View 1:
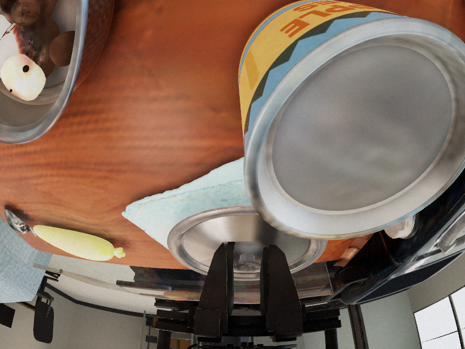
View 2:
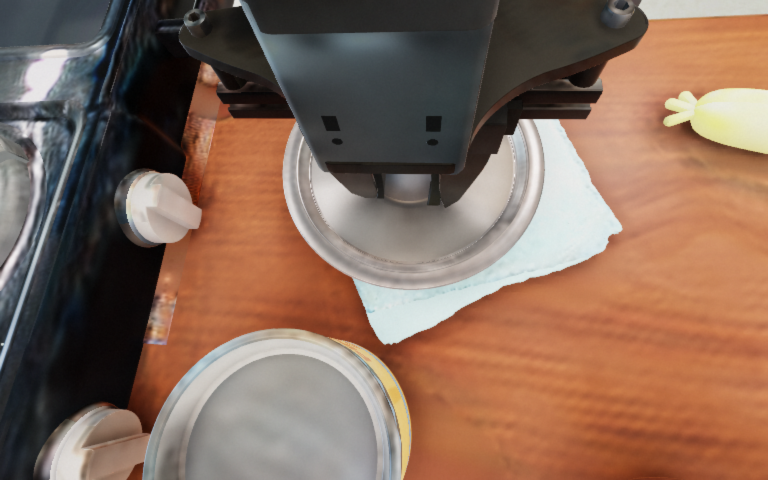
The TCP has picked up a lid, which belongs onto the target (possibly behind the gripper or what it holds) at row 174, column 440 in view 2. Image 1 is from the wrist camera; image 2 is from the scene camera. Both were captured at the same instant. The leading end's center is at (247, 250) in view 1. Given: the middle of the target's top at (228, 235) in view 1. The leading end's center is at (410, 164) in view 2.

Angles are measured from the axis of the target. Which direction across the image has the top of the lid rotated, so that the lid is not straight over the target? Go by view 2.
Right
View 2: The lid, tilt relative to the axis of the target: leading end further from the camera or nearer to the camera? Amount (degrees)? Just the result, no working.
Further, 1°
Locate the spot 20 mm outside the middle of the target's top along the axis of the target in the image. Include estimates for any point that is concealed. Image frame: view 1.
(229, 262)
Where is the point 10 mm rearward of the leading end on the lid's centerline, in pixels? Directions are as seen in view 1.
(247, 264)
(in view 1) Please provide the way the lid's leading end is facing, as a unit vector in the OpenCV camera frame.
[0.03, -0.70, 0.72]
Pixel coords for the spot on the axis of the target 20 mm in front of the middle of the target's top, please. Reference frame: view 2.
(439, 150)
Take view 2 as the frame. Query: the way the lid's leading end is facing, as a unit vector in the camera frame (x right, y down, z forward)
[0.09, 0.28, 0.96]
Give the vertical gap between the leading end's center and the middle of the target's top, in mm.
12.8 mm
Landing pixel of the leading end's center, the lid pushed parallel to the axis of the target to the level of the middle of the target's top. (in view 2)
(412, 178)
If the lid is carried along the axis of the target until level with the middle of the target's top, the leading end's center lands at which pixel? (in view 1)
(246, 233)
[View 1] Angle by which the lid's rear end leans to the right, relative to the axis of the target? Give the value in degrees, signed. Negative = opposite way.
-3
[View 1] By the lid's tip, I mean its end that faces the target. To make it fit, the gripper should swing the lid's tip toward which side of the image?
Left
